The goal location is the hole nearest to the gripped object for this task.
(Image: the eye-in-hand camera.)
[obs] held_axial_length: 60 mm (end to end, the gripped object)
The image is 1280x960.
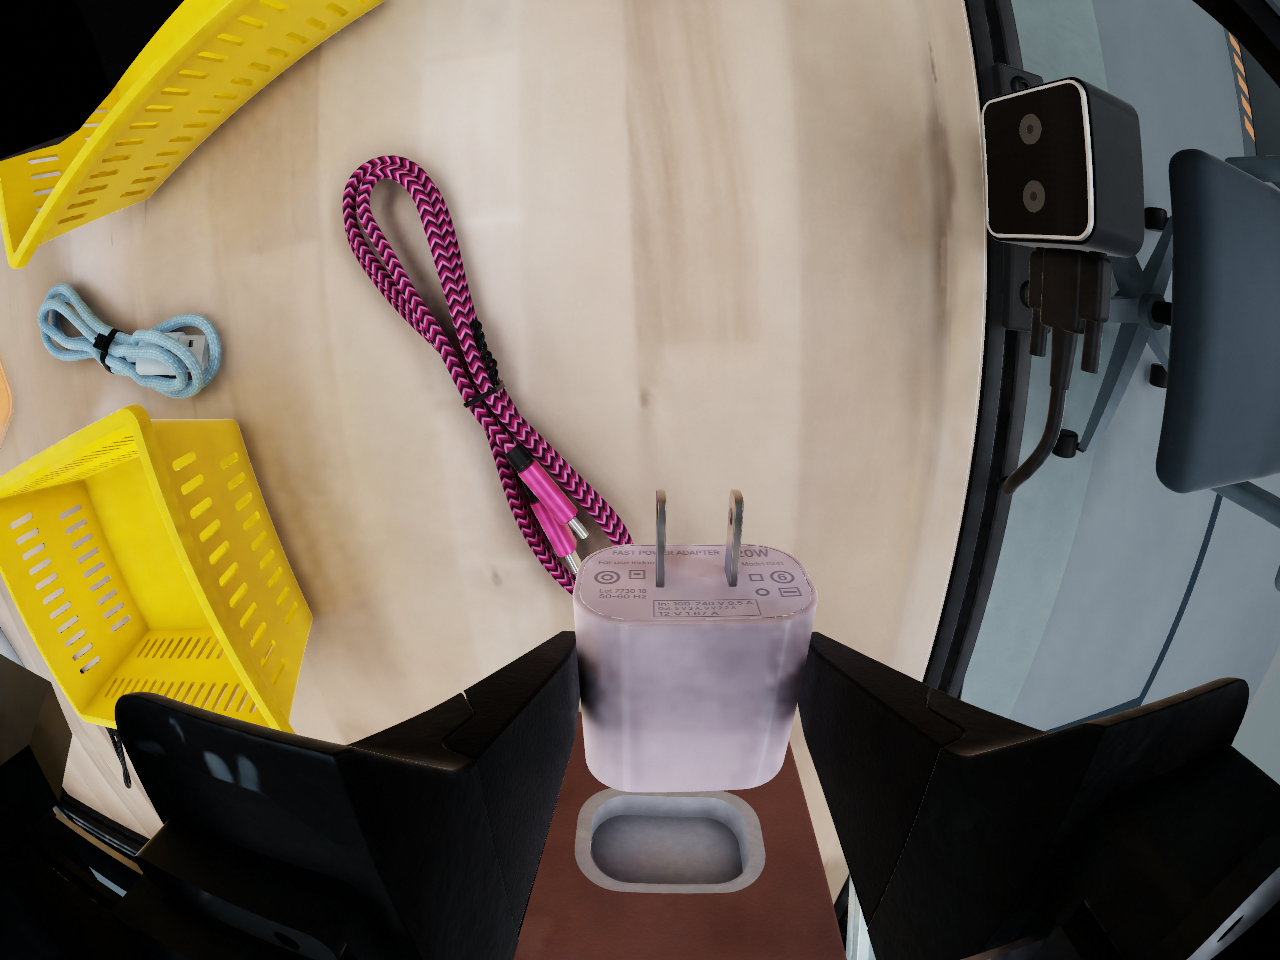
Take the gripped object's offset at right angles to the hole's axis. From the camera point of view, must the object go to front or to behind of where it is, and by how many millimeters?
To behind, 12.3 mm
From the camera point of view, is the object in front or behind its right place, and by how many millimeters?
In front, 12.3 mm
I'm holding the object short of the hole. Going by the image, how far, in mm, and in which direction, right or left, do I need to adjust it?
1.6 mm, right
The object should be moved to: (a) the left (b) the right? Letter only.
b
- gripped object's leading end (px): (684, 744)
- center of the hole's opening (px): (670, 838)
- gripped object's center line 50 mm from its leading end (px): (697, 543)
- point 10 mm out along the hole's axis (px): (675, 820)
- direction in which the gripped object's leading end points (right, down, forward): [0.00, 0.94, 0.34]
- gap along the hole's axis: 57.3 mm
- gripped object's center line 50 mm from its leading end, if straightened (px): (720, 544)
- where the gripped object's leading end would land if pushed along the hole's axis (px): (657, 869)
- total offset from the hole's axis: 12.4 mm
